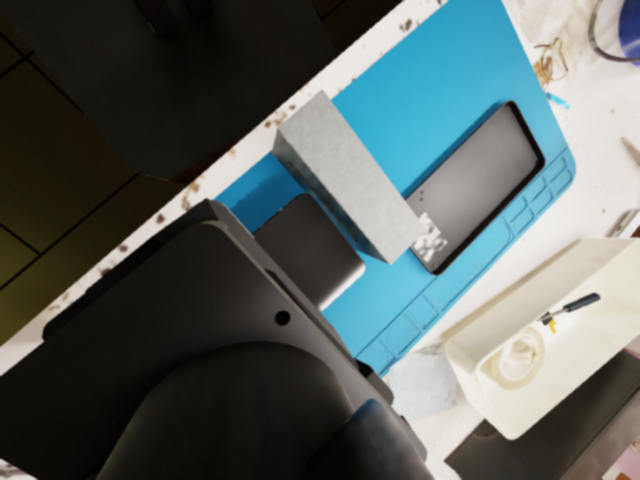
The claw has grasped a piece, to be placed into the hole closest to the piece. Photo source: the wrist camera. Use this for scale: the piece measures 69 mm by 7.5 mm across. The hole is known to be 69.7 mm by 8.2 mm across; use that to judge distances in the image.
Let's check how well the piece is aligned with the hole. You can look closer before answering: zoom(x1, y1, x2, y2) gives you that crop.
zoom(250, 120, 450, 320)
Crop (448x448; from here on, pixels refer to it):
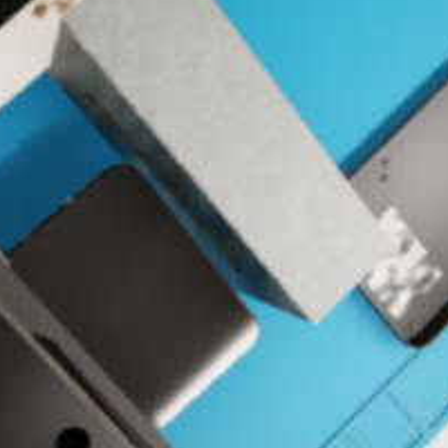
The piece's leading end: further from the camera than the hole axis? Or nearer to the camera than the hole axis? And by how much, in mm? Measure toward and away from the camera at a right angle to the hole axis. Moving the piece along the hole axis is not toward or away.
Unclear from this view: somewhere between 3.0 mm nearer and 10.0 mm further. A closer look or another angle would help.
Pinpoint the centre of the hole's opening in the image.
(168,188)
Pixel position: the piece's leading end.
(197,246)
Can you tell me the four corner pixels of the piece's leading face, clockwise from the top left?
(128,162), (133,161), (263,326), (253,320)
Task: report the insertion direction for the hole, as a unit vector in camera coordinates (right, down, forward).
[0.72, -0.68, 0.09]
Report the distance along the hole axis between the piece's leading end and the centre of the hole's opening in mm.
5.1 mm
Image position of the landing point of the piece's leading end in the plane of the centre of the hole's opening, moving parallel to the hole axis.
(210,235)
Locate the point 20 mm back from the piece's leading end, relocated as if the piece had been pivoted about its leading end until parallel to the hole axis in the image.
(148,293)
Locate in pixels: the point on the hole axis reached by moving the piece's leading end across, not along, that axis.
(155,200)
